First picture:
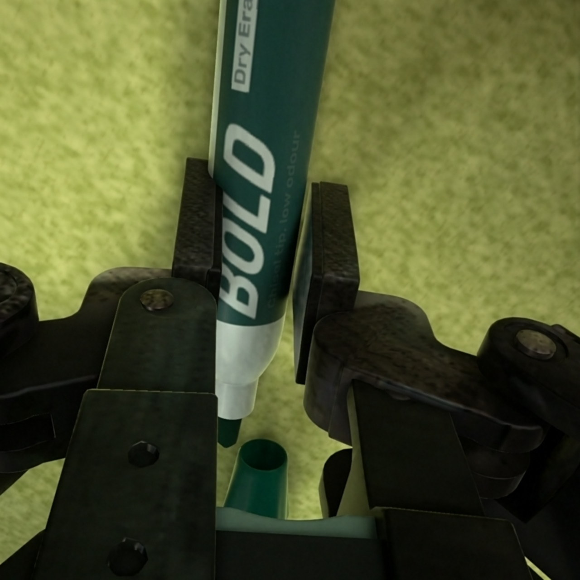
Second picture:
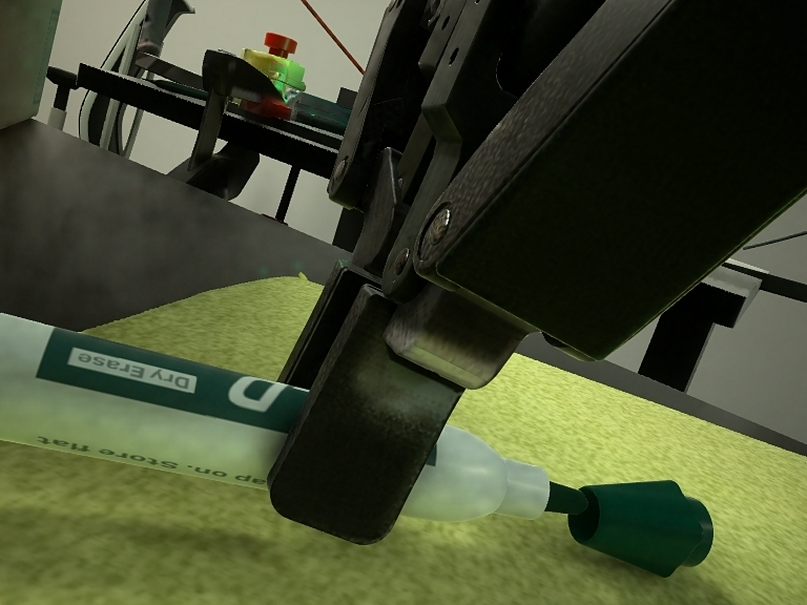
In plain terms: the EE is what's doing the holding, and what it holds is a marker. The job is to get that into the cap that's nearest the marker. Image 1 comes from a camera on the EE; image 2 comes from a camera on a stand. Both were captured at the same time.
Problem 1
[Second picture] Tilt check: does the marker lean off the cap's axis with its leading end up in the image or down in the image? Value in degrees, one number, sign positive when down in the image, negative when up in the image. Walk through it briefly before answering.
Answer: Leading end at (586, 504)
50 mm back along its center line: (349, 452)
If it were straight, that would be at (344, 464)
The difference has a component of 12.0 px up in the image
At about 5.91 px/mm, that's 12.0 / 5.91 = 2.0 mm
Its back end leans asin(2.0 / 50) = 2° that way, so its leading end points down in the image
So: 2

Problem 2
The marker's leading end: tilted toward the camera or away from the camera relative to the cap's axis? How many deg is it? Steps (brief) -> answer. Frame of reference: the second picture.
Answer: If it were straight, the marker would be seen about 55° from end-on
It's seen about 54° from end-on
Its back end leans 55 - 54 = 1° toward the camera, so its leading end points away from the camera
So: Away, 1 deg

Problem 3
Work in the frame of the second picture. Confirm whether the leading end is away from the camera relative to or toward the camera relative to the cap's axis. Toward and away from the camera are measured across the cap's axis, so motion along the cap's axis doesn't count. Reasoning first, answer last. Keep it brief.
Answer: The second picture: leading end at (586, 504), cap at (583, 514)
The first picture: leading end at (226, 445), cap at (263, 454)
Let g be the gap along the axis, d the offset away from the second picture's camera, and s the offset downward in the second picture
s ≈ -2.1 mm
In the second picture it looks -0.2 mm out along the axis: 0.82 g + 0.57 d = -0.2
In the first picture it looks -8.6 mm across the axis (right is positive): 0.83 d - 0.55 s = -8.6
Solving: g = 7.9 mm, d = -11.8 mm
So: Toward
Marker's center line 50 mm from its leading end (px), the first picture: (249, 245)
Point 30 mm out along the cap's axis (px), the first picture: (279, 350)
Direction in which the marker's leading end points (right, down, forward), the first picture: [-0.14, 0.87, 0.47]
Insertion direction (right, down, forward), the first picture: [-0.14, 0.90, 0.42]
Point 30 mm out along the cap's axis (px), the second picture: (457, 494)
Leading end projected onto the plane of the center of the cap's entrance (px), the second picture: (619, 509)
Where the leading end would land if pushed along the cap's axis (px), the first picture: (222, 472)

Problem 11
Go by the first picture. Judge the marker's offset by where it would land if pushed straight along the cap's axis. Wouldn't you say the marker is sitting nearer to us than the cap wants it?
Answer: Yes

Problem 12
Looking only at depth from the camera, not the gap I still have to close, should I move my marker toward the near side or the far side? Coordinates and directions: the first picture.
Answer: Toward the far side.

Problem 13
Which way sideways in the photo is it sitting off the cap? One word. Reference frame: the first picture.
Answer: left
